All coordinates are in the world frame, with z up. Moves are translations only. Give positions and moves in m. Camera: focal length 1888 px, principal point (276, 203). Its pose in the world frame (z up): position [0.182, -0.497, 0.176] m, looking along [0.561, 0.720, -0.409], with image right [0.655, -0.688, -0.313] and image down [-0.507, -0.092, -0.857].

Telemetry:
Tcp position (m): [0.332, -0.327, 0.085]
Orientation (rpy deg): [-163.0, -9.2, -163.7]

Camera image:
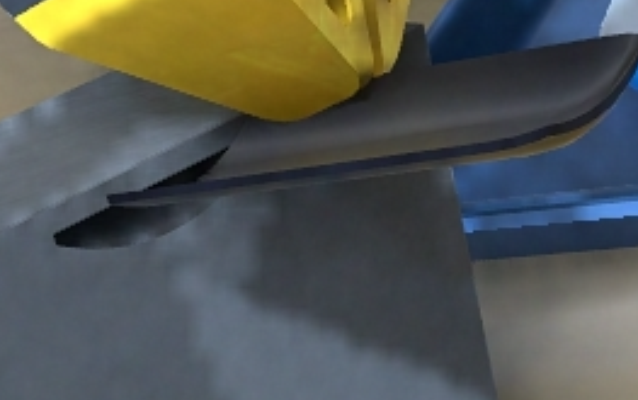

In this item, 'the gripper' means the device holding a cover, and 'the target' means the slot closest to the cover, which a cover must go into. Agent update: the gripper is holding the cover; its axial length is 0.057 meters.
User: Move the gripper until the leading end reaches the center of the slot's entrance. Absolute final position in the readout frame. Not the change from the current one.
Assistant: [0.330, -0.321, 0.080]
